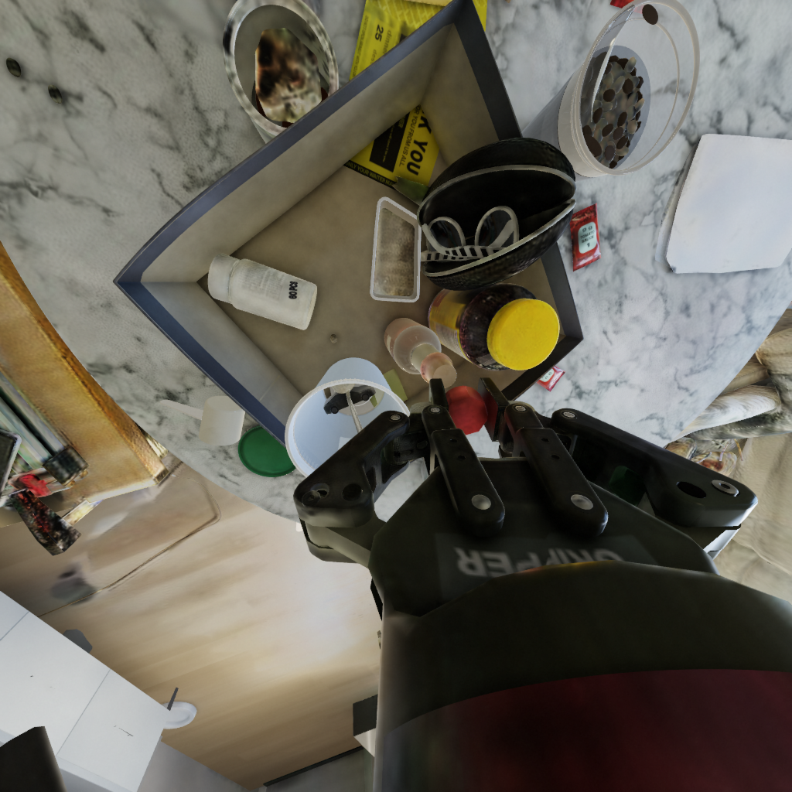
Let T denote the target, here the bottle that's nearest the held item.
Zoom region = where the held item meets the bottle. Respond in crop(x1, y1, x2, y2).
crop(410, 340, 510, 440)
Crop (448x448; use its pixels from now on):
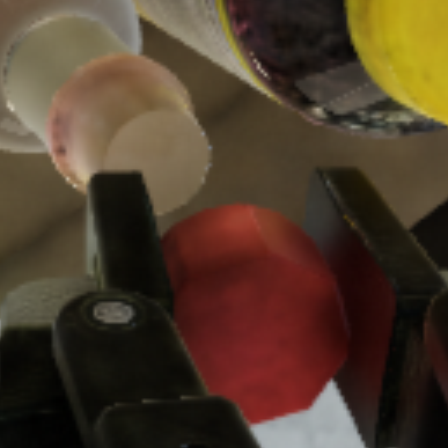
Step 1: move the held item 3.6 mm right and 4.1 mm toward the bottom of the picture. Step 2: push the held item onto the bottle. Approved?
No. That move goes the wrong way. Swing the held item's rear end 10° right and 5° toward the top of the picture, pivoting on its leading end. Move the held item 3.6 mm right and 4.1 mm toward the top of the picture. Then slide it straight on.
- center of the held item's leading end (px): (228, 288)
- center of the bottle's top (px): (157, 163)
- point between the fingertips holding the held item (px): (215, 234)
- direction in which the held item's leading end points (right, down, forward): [0.03, -0.45, 0.89]
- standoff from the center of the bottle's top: 41.4 mm
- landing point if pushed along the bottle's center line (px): (134, 187)
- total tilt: 11°
